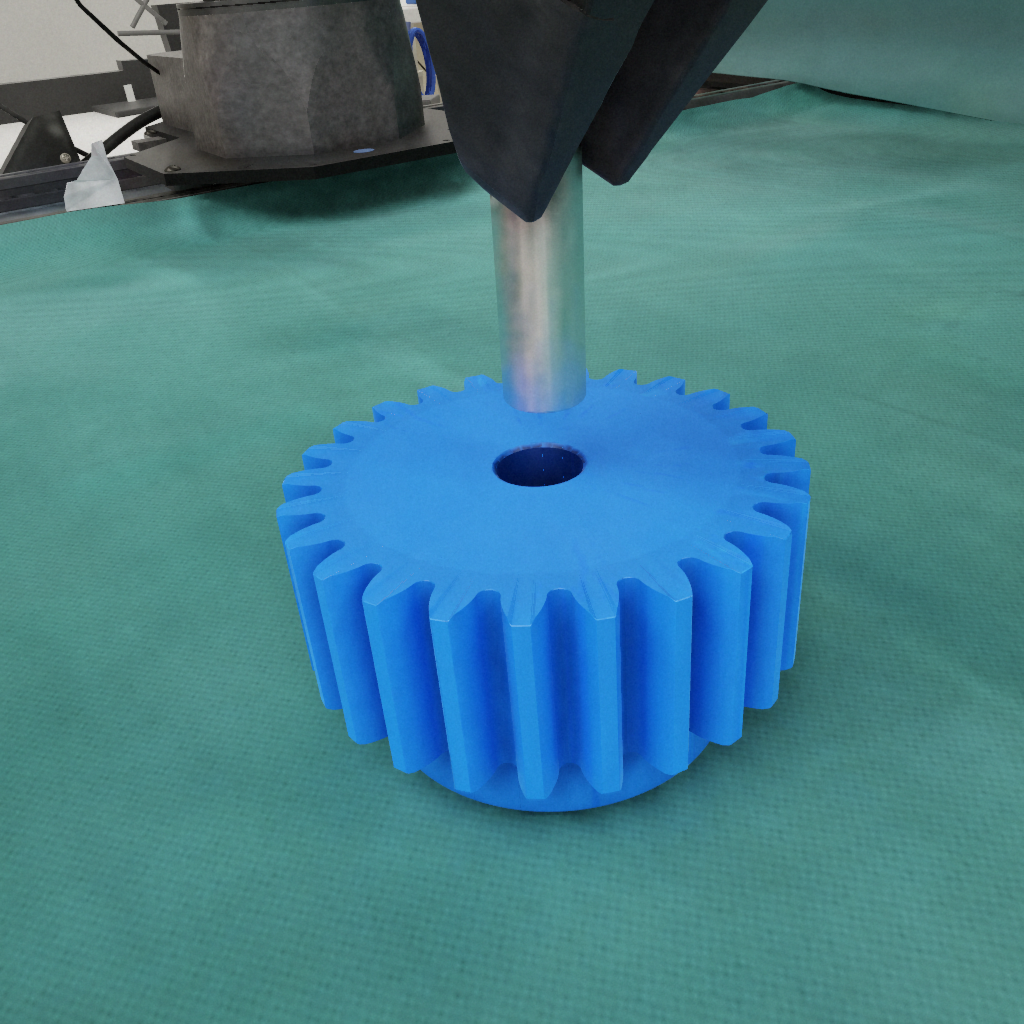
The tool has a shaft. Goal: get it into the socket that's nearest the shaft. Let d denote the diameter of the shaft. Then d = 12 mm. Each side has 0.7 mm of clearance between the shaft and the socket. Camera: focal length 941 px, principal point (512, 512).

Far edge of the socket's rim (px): (538, 444)
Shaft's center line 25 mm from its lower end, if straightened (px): (533, 222)
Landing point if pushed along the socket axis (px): (549, 474)
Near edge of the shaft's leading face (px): (546, 414)
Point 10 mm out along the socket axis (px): (535, 404)
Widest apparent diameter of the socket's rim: 88 px
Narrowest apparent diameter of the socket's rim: 40 px
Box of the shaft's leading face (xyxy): [503, 380, 586, 415]
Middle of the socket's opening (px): (539, 463)
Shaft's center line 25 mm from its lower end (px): (537, 222)

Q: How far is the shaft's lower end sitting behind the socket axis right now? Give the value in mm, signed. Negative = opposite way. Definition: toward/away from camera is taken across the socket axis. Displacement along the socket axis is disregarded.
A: -3.7

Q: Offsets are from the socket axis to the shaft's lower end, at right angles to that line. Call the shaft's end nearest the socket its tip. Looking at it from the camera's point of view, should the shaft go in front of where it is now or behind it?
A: behind
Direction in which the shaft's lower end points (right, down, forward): [0.06, 0.86, 0.52]
